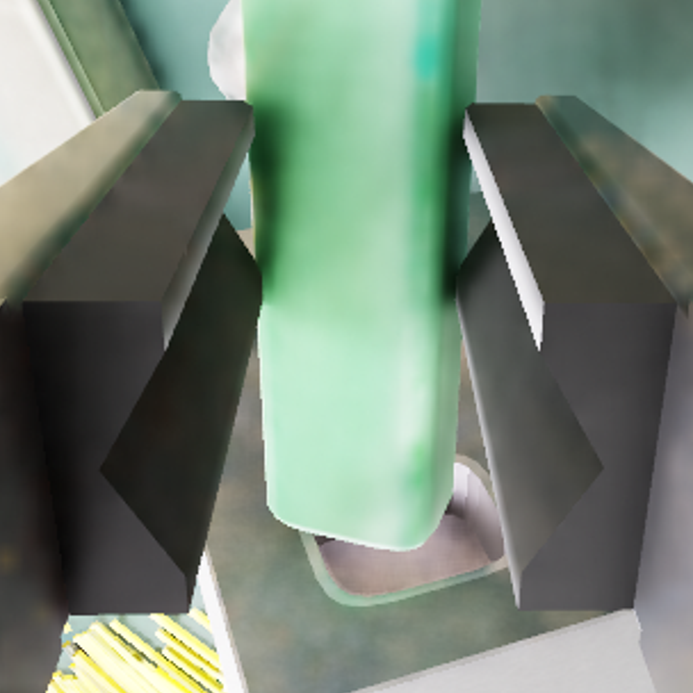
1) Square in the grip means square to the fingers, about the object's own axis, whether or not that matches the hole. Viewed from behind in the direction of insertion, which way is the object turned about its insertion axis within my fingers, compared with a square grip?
Clockwise

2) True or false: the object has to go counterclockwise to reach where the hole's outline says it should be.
True.

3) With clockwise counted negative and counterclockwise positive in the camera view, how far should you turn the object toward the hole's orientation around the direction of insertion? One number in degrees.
+39°

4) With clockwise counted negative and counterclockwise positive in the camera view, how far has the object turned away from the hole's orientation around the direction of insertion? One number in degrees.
-39°

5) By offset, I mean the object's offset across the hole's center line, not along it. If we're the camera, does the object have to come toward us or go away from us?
away from us

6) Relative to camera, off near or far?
Near

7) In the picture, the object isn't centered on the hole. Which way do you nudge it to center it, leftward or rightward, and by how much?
Rightward, 6.2 mm

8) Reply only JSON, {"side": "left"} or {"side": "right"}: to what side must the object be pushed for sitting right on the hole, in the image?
{"side": "right"}

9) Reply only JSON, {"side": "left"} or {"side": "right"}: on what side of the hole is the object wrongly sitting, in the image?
{"side": "left"}

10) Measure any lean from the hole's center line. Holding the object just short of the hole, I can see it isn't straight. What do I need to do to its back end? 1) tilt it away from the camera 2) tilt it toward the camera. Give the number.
2
